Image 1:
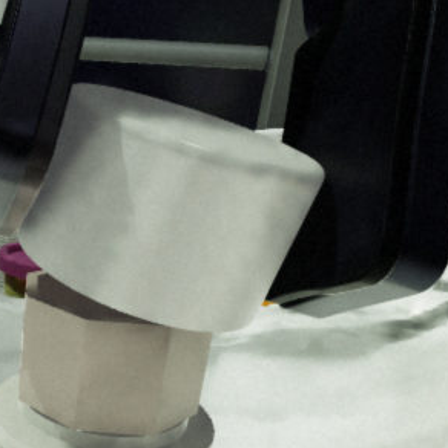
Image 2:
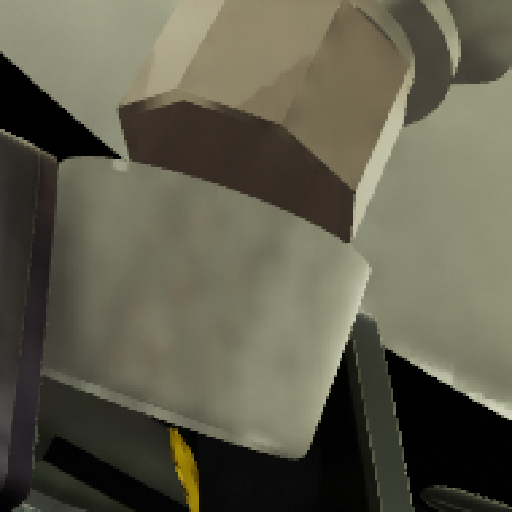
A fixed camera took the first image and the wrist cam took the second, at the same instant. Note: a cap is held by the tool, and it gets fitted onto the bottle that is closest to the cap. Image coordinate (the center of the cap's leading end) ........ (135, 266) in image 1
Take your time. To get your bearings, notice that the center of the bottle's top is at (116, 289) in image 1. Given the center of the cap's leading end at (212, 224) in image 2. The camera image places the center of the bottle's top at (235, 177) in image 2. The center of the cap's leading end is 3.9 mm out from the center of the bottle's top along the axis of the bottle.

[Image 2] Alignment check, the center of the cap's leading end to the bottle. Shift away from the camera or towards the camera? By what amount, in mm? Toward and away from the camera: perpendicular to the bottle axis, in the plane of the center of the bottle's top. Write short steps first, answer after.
Image 2: leading end at (212, 224), bottle at (235, 177)
Image 1: leading end at (135, 266), bottle at (116, 289)
Let g be the gap along the axis, d the offset away from image 2's camera, and s the offset to the right in image 2
s ≈ 0.1 mm
In image 2 it looks 4.8 mm out along the axis: 0.89 g + 0.45 d = 4.8
In image 1 it looks 3.1 mm out along the axis: 0.96 g - 0.23 d + 0.18 s = 3.1
Solving: g = 3.9 mm, d = 2.9 mm
Answer: 2.9 mm towards
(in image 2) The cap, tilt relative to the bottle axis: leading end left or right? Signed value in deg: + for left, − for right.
7
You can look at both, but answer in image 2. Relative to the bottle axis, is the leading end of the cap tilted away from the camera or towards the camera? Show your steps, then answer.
If it were straight, the cap would be seen about 66° from end-on
It's seen about 78° from end-on
Its back end leans 78 - 66 = 12° away from the camera, so its leading end points towards the camera
Answer: towards
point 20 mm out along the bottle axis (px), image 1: (137, 129)
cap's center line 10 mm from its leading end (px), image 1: (166, 190)
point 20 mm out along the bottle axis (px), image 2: (137, 366)
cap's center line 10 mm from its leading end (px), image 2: (176, 326)
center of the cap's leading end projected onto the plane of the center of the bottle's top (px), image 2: (230, 190)
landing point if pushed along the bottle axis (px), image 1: (131, 296)
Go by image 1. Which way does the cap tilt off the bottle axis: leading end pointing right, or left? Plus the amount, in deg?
13° left
